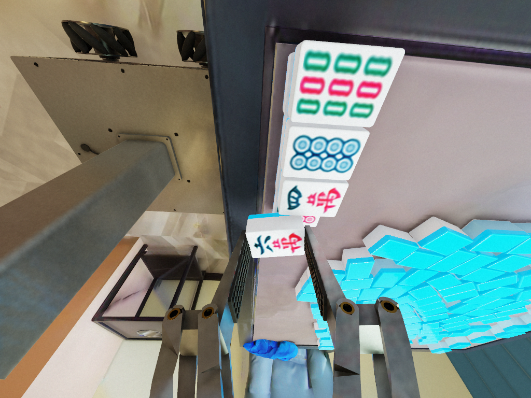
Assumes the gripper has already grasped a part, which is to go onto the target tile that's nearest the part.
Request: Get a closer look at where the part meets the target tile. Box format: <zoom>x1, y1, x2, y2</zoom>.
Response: <zoom>180, 150, 330, 300</zoom>
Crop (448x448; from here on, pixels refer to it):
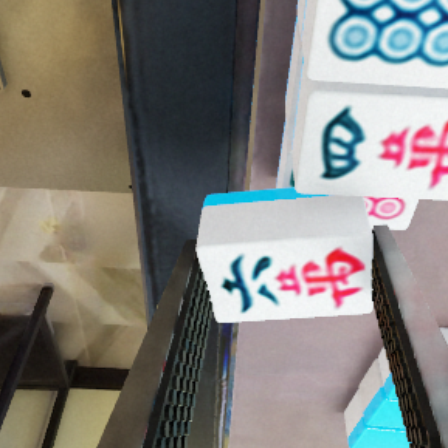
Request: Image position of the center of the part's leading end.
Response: (286,225)
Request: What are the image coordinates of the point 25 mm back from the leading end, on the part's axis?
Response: (288,282)
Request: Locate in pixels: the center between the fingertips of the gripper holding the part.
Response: (288,259)
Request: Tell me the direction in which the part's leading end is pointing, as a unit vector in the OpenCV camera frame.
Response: [0.02, -0.57, 0.82]
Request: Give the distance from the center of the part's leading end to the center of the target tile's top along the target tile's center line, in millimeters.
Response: 14.4 mm
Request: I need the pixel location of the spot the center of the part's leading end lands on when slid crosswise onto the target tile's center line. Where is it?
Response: (357,223)
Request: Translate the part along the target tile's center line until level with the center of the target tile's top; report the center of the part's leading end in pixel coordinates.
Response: (284,196)
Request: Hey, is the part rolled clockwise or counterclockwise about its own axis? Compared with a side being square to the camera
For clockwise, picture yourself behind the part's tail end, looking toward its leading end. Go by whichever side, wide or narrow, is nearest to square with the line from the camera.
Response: Counterclockwise
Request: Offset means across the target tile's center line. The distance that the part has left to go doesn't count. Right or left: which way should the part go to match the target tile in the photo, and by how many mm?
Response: Right, 24.5 mm
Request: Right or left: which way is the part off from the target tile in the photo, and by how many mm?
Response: Left, 24.5 mm
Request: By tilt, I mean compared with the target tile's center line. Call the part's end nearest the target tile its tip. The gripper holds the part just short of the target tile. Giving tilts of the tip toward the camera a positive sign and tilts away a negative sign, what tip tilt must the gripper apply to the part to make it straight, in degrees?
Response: +4°
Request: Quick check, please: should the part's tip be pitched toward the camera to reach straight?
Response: Yes
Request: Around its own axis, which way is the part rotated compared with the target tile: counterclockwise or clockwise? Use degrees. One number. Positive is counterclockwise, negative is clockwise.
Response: 12
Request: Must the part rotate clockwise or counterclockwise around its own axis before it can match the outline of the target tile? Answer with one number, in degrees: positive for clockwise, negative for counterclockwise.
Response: 12
